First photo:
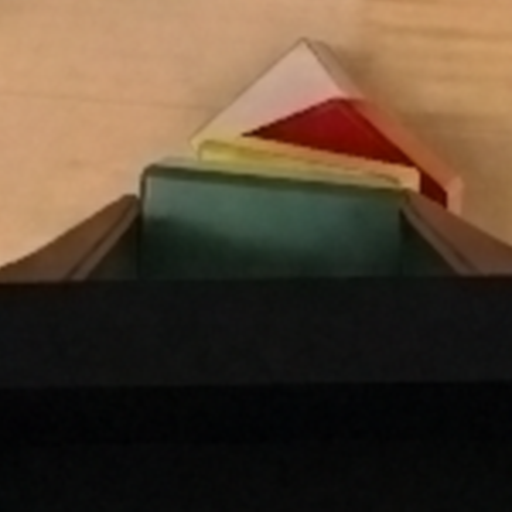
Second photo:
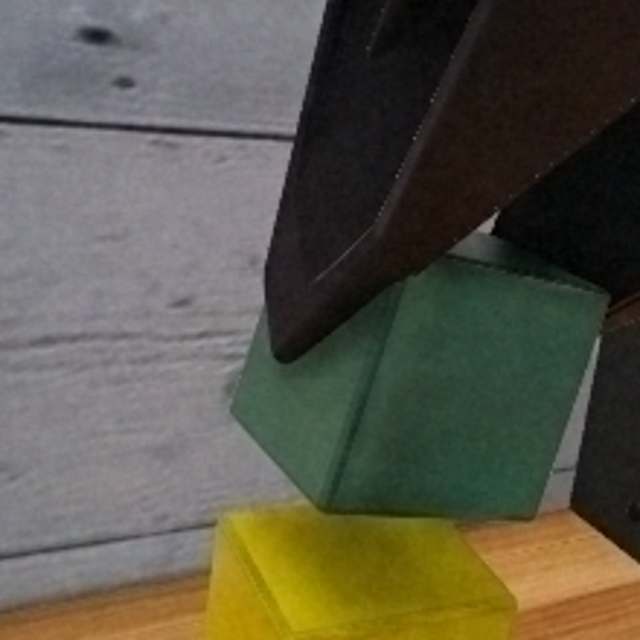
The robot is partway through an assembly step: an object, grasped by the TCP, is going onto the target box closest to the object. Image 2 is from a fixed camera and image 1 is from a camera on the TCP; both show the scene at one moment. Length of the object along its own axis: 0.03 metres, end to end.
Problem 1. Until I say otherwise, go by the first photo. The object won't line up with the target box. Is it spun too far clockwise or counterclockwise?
It's spun 5° too far counterclockwise.
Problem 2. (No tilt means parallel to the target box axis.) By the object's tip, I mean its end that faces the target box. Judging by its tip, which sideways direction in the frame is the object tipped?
Left
